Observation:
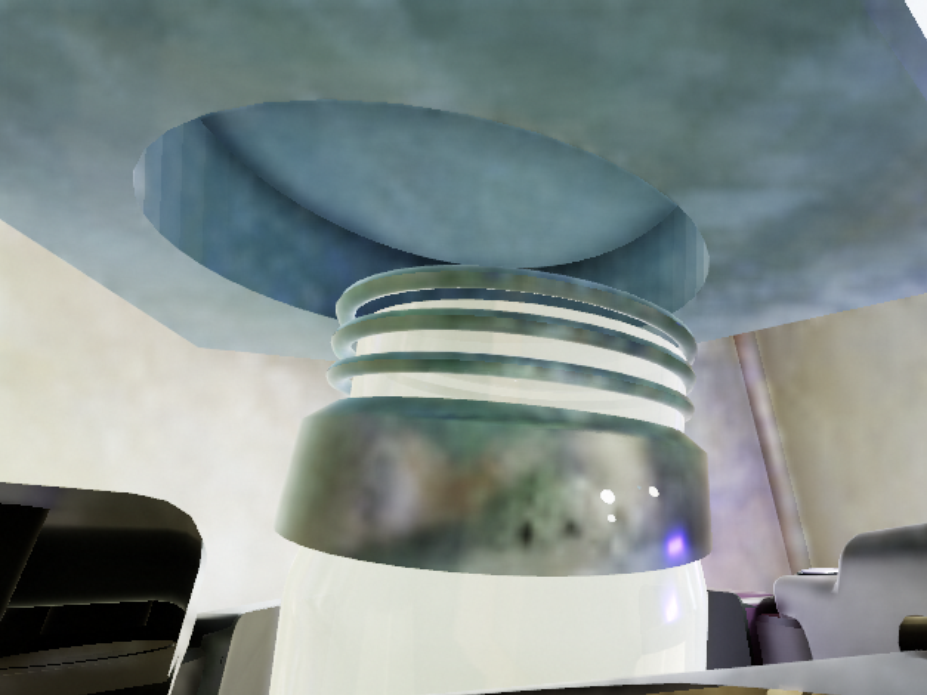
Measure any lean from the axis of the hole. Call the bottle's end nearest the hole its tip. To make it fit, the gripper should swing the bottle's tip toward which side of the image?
Left
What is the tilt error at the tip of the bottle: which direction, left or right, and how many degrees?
Right, 4°
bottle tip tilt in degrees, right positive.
4
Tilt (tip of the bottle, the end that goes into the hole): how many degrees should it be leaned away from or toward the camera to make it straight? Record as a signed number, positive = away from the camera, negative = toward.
-4°
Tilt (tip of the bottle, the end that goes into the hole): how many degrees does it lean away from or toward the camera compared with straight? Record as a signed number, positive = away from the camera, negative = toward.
4°
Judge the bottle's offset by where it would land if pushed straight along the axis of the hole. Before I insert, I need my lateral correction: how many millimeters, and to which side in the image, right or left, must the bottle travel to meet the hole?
9.3 mm, left
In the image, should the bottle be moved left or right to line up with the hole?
Left
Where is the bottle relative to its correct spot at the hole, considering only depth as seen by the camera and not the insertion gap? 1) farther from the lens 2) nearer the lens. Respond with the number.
1
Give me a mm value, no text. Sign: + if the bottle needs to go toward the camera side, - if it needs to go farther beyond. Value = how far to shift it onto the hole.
15.4
